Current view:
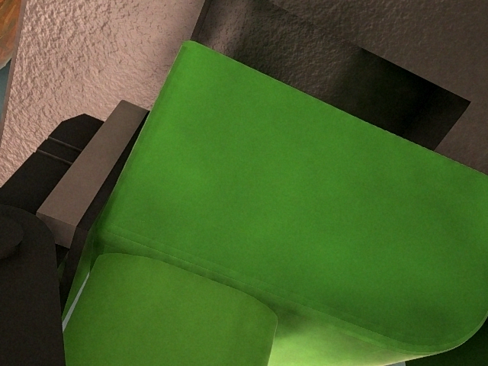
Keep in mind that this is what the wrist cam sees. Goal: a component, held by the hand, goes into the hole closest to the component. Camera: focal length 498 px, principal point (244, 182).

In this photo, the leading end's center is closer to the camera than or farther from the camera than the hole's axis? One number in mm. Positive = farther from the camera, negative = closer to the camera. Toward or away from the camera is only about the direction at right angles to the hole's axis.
-0.3
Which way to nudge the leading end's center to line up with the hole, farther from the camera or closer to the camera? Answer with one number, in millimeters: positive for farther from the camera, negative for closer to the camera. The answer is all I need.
0.3
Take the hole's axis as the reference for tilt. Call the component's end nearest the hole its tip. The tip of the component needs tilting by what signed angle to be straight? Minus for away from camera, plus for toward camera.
-25°
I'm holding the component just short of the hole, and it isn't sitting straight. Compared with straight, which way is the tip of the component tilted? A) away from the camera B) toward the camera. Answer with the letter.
B
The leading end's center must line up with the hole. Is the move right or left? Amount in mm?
left, 1.0 mm
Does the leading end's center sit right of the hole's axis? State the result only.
yes
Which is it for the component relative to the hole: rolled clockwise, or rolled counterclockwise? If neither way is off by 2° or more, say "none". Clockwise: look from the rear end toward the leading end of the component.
none
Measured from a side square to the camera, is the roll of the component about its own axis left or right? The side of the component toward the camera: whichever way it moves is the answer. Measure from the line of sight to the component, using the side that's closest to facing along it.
right
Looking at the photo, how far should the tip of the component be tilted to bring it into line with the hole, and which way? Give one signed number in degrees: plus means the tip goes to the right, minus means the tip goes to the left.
-8°
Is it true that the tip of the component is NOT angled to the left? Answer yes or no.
yes
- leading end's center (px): (284, 185)
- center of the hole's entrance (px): (283, 153)
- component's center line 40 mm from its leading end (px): (238, 359)
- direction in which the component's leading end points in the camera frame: [0.26, -0.82, 0.51]
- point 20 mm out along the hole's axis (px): (278, 197)
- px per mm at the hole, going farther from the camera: 3.4
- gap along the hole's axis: 15.1 mm
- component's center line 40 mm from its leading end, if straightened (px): (273, 318)
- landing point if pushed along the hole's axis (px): (287, 153)
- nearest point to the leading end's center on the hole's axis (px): (280, 186)
